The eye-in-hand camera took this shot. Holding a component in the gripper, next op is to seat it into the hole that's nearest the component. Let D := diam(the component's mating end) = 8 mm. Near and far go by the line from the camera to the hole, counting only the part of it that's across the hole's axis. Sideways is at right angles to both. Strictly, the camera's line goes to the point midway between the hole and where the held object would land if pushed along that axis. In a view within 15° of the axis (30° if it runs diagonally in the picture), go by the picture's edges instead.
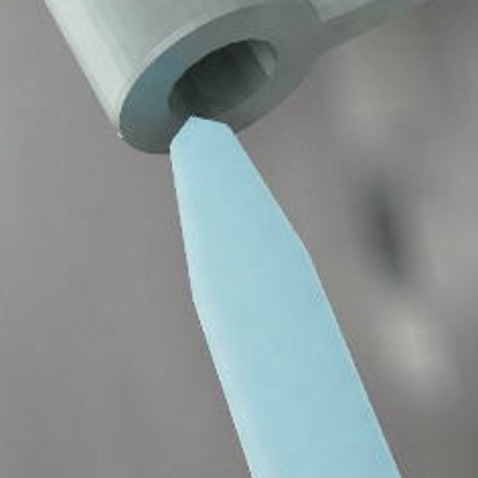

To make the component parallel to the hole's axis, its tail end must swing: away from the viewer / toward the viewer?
Away
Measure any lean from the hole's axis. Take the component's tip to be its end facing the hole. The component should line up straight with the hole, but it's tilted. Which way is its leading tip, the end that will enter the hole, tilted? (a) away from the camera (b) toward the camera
a
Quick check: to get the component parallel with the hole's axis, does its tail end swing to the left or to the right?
Right
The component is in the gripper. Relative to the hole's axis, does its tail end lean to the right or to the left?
Left
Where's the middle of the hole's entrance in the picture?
(222, 80)
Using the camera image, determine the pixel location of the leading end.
(191, 116)
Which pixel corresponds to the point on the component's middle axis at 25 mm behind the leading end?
(315, 450)
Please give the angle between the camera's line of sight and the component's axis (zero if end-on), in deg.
59°
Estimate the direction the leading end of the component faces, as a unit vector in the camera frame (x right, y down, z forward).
[-0.25, -0.73, 0.63]
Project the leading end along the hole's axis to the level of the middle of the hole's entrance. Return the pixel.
(183, 103)
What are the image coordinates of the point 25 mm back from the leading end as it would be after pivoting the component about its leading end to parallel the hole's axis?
(376, 429)
